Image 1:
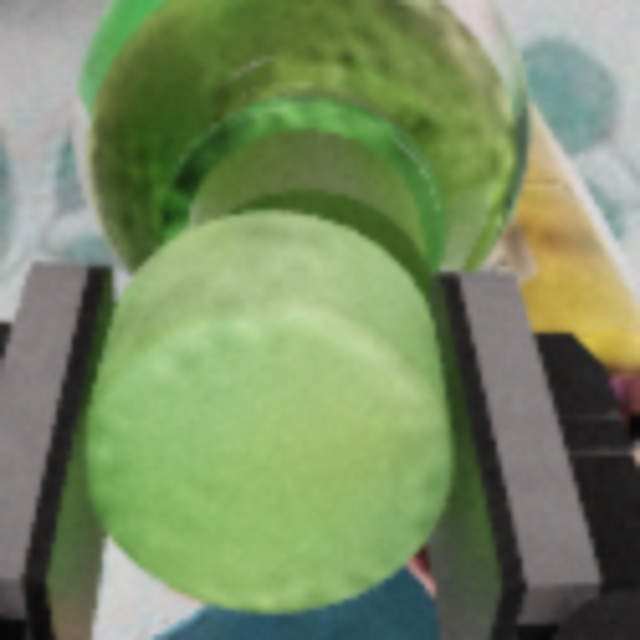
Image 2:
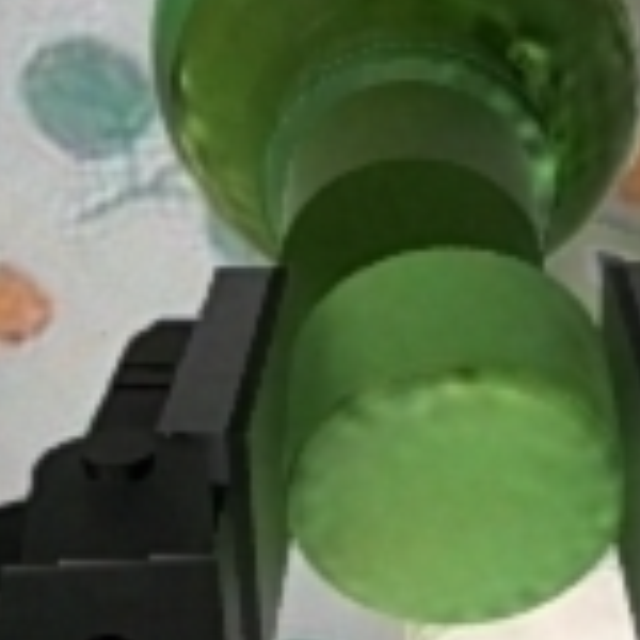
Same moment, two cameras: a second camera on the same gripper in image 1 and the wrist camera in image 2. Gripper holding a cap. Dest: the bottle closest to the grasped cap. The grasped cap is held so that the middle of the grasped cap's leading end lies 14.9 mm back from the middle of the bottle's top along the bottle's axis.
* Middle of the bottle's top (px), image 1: (304, 310)
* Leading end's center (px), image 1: (272, 363)
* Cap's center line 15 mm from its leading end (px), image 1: (267, 457)
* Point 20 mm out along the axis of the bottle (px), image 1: (307, 418)
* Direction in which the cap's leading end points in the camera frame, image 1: [0.00, -0.33, 0.95]
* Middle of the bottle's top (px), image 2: (411, 275)
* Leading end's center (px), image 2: (448, 383)
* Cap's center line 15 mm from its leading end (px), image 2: (455, 486)
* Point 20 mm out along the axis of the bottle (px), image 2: (414, 394)
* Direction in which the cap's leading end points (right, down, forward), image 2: [-0.06, -0.42, 0.91]
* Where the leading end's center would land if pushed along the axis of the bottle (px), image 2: (443, 296)
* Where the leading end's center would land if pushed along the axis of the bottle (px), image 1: (274, 287)

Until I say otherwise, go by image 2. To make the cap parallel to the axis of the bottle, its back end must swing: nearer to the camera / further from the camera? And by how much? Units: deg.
Nearer, 1 deg

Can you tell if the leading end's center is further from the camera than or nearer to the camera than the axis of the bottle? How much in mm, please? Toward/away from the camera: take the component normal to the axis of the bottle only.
Further, 3 mm

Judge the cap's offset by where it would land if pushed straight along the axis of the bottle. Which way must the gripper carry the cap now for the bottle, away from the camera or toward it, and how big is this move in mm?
Toward the camera, 3 mm.

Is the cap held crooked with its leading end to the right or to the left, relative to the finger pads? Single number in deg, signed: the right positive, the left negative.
-2

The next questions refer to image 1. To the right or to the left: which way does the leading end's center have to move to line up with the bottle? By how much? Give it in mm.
Right, 3 mm

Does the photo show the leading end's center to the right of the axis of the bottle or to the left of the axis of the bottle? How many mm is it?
Left, 3 mm
